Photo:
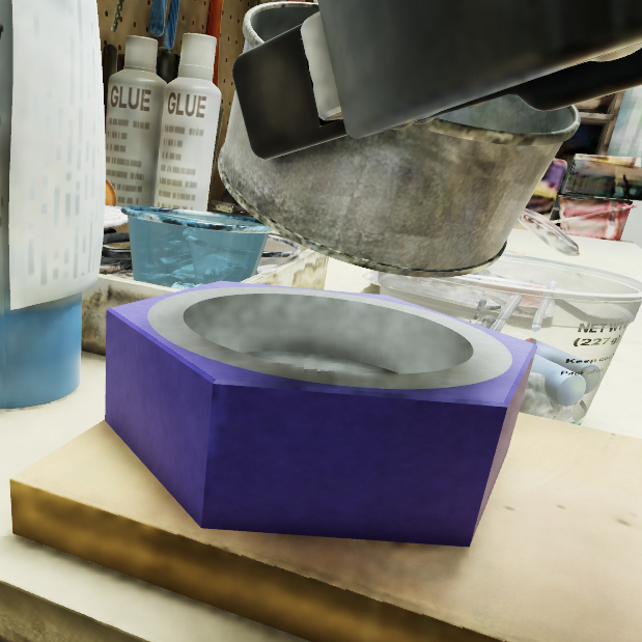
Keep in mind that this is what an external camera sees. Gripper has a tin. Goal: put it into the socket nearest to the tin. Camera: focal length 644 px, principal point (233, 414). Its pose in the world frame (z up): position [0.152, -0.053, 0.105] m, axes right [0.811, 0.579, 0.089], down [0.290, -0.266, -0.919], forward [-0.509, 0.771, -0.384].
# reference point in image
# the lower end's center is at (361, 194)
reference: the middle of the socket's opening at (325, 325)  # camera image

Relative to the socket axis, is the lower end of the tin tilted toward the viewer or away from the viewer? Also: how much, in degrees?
away, 20 degrees

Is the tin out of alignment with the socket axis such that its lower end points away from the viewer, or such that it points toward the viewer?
away

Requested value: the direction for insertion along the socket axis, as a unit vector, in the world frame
[0.00, 0.00, -1.00]

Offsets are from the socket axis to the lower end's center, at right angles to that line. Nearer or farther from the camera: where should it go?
nearer

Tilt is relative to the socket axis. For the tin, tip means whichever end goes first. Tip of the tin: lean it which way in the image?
Right

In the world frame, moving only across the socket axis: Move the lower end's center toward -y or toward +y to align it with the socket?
-y

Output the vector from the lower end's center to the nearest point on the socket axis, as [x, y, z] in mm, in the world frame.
[-2.1, -6.5, 0.0]

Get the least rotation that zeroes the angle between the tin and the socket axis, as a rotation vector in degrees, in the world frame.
[-13, -19, 0]

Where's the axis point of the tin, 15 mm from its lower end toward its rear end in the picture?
(381, 142)

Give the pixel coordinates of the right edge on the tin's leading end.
(503, 237)

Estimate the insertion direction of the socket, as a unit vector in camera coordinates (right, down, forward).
[-0.09, 0.92, 0.38]

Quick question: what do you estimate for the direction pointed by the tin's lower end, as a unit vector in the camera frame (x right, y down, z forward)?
[-0.21, 0.70, 0.68]

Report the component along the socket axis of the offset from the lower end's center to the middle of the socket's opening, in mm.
37.9 mm

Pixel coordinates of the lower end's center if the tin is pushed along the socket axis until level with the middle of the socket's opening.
(341, 324)

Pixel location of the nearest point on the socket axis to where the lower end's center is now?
(344, 193)
